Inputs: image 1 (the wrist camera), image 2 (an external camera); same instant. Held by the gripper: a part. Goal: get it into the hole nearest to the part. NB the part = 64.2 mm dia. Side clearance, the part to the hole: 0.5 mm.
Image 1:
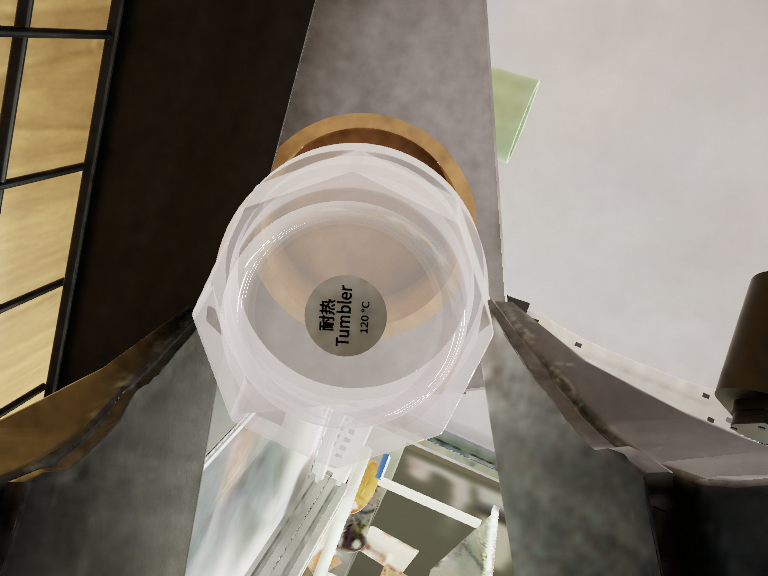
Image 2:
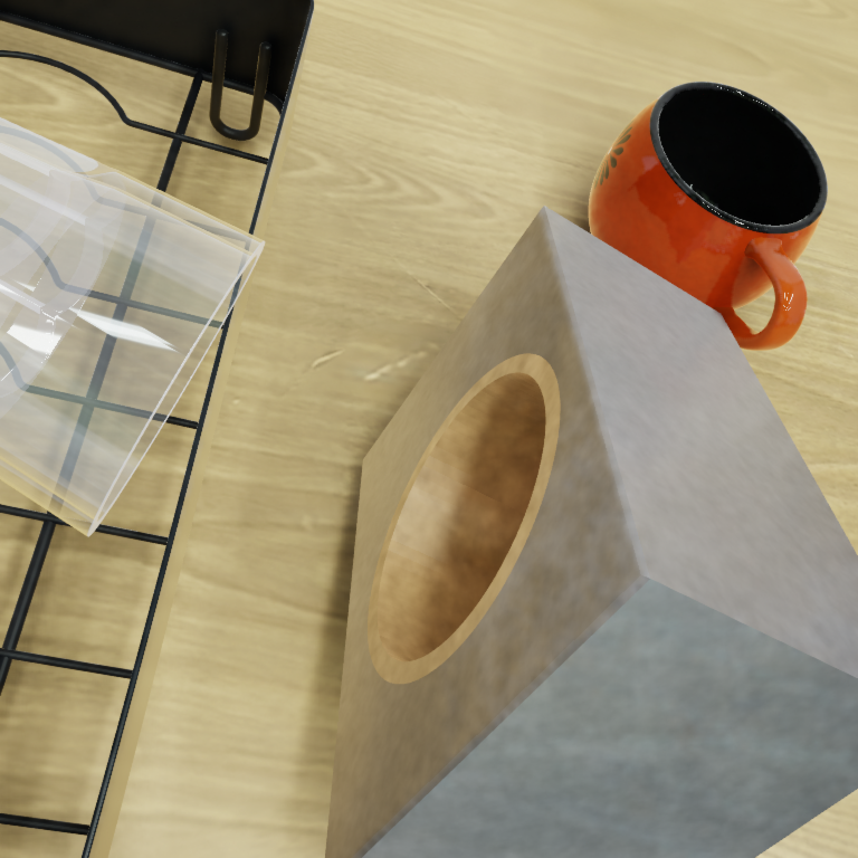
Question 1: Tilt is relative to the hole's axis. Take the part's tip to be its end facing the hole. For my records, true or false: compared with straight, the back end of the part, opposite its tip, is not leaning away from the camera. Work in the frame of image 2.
False
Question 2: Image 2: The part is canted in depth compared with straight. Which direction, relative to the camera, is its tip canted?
Toward the camera
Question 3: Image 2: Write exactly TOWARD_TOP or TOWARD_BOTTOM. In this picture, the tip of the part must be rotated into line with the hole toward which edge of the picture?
TOWARD_TOP
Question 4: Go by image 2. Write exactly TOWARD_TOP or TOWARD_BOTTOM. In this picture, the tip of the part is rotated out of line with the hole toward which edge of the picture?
TOWARD_BOTTOM
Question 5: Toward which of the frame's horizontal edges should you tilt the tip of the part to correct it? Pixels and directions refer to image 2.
Toward the top edge
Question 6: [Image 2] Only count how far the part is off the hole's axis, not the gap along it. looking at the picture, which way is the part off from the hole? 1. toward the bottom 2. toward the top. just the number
1
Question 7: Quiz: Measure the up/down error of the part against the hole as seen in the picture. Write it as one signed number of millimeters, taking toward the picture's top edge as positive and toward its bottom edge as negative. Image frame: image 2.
-0.9 mm
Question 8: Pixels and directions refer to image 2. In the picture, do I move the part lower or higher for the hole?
Move it higher in the picture.
